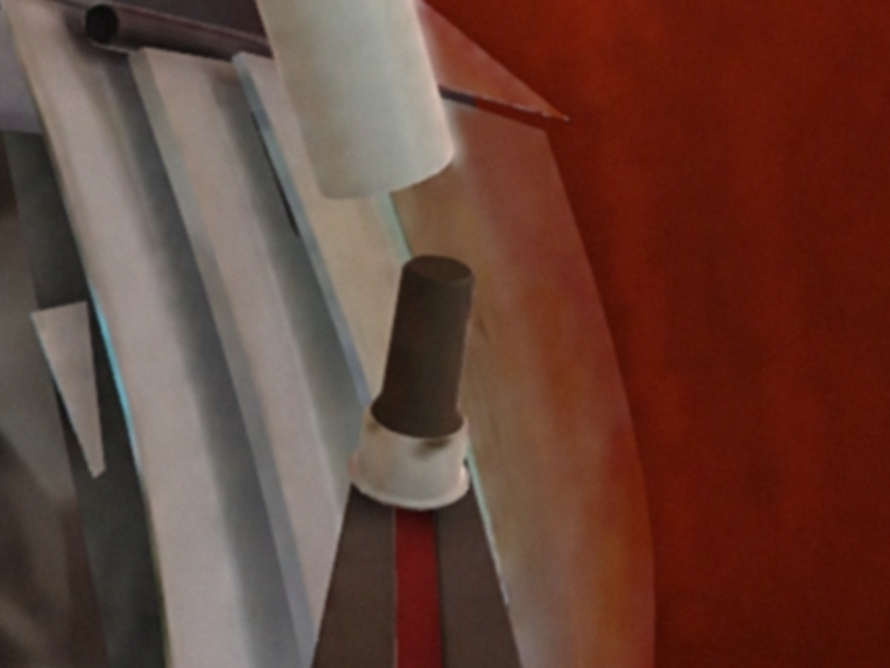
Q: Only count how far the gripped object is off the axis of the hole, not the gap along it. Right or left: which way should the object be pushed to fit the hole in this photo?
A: It should be pushed to the left.
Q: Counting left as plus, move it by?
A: 3 mm
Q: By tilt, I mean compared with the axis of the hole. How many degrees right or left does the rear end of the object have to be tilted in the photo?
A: 23° right.
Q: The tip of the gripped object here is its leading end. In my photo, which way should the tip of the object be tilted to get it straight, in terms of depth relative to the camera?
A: Away from the camera
